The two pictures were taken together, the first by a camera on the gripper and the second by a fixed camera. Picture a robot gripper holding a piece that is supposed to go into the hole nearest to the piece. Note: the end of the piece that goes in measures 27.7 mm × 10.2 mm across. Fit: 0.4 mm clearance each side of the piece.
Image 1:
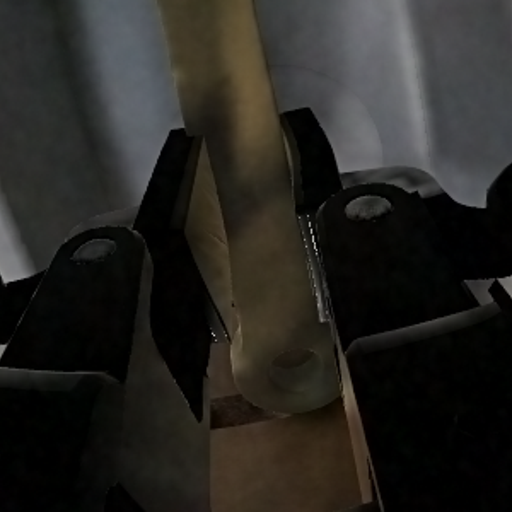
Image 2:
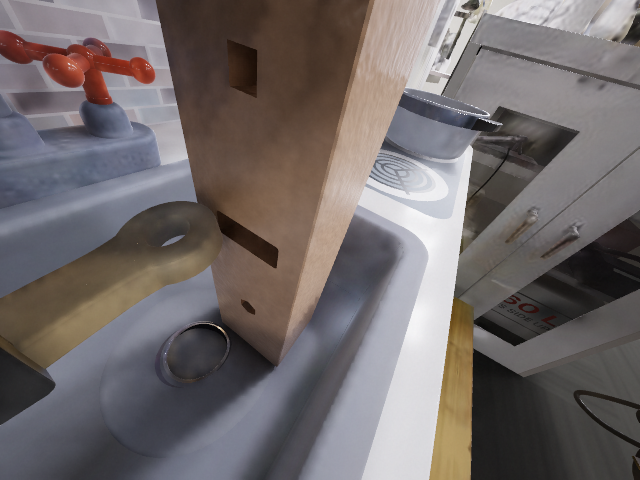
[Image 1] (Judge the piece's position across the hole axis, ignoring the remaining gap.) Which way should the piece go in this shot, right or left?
It should go left.

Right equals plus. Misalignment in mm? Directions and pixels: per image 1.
14 mm

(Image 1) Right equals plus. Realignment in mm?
-14 mm

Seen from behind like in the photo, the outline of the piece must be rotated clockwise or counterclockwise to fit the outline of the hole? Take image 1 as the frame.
clockwise

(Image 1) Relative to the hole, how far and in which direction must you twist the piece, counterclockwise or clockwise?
Twist it 4° clockwise.

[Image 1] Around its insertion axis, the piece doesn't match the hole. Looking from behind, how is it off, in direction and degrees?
Counter-clockwise by 4°

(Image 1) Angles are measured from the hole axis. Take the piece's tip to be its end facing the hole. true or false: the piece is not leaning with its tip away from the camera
true

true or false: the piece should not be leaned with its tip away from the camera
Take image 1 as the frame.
false

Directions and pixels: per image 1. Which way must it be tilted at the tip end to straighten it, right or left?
right

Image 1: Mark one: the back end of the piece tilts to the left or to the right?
right

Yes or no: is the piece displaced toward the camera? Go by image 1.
Yes

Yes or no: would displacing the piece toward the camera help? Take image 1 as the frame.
No

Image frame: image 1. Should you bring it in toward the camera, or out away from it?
Out away from it

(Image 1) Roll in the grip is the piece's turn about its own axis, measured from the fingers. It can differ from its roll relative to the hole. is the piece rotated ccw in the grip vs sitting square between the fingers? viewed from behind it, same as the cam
yes
